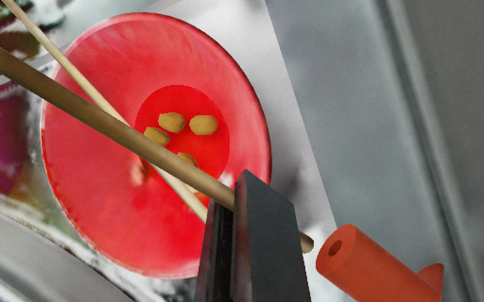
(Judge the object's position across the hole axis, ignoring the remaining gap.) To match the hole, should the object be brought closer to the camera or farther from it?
Closer
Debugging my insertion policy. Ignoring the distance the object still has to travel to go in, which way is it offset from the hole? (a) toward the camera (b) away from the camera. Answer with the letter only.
b
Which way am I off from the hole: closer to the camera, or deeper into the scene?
Deeper into the scene.
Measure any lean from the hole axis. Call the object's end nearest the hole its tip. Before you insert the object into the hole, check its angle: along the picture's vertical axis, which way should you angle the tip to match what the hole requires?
Down
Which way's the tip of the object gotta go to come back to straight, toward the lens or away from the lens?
Toward
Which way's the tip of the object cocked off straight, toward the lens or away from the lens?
Away
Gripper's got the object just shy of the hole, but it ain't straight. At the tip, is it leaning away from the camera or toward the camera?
Away
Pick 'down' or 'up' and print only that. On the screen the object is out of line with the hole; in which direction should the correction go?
up
